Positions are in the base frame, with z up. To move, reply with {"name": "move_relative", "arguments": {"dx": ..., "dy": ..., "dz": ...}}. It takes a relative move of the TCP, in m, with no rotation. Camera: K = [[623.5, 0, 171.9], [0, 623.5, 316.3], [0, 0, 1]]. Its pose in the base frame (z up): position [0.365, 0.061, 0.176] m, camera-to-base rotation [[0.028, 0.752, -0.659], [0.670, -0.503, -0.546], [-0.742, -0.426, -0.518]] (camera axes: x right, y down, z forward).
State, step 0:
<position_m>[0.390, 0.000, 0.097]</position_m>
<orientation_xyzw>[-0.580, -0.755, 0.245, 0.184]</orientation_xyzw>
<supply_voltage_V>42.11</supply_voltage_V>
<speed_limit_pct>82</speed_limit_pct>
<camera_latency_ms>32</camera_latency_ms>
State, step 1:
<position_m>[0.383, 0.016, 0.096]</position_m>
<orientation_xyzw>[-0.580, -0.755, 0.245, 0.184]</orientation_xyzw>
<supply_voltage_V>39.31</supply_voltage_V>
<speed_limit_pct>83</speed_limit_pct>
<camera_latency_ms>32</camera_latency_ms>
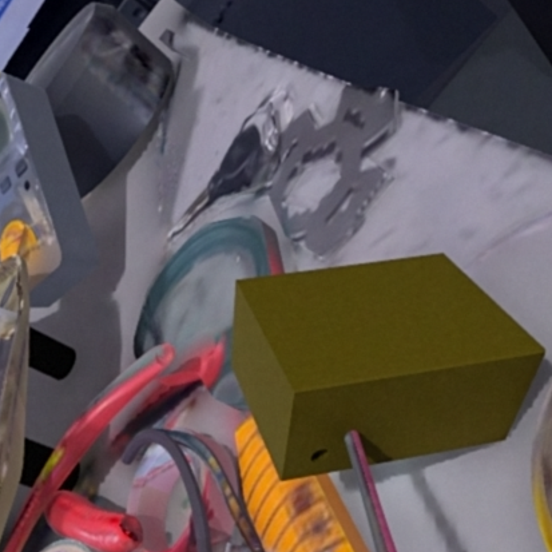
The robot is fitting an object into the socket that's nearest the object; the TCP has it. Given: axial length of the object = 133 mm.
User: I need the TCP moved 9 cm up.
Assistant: {"name": "move_relative", "arguments": {"dx": 0.000, "dy": 0.000, "dz": 0.090}}
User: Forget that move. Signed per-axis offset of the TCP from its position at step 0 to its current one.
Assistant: [-0.007, 0.016, -0.001]
